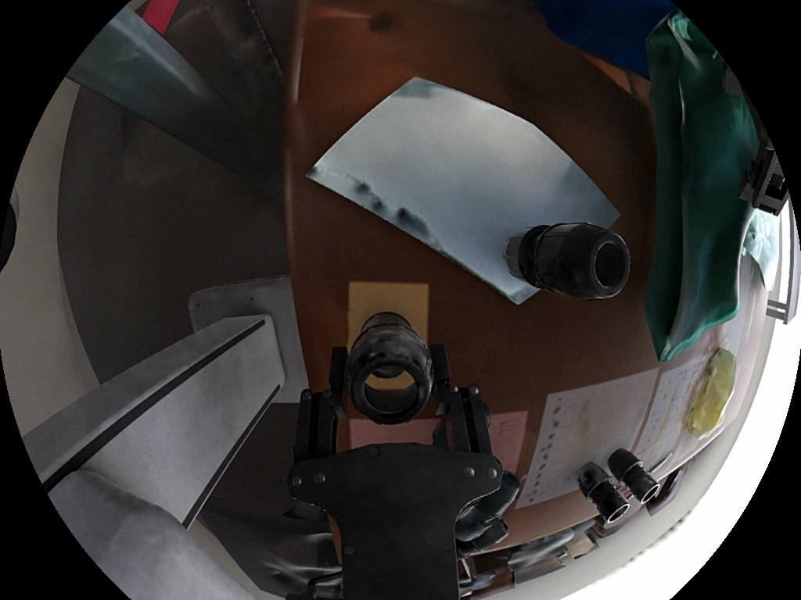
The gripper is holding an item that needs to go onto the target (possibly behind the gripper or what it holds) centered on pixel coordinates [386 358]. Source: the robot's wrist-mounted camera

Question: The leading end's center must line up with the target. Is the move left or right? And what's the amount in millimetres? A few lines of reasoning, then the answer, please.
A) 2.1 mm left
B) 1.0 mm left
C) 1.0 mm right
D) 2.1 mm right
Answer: Leading end at (389, 360), target at (386, 358)
Gap along the axis ≈ 32.7 mm
Pushed straight on, it lands at (389, 342)
Its miss has a component of 3.0 px right
Scale that way ≈ 1.42 px/mm
Offset = 3.0 / 1.42 = 2.1 mm
Answer: A

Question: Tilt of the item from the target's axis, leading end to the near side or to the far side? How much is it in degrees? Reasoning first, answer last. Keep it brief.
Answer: If it were straight, the item would be seen about 24° from end-on
It's seen about 17° from end-on
Its tail end leans 24 - 17 = 7° to the near side, so its leading end points to the far side
Answer: far side, 7 degrees

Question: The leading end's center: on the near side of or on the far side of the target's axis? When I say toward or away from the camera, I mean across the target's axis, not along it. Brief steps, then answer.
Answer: Leading end at (389, 360), target at (386, 358)
Gap along the axis ≈ 32.7 mm
Pushed straight on, it lands at (389, 342)
Its miss has a component of 16.0 px to the near side
Scale that way ≈ 1.32 px/mm
Offset = 16.0 / 1.32 = 12.1 mm
Answer: near side
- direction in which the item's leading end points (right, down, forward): [-0.04, -0.08, 1.00]
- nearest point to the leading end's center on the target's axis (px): (385, 379)
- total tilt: 6 degrees
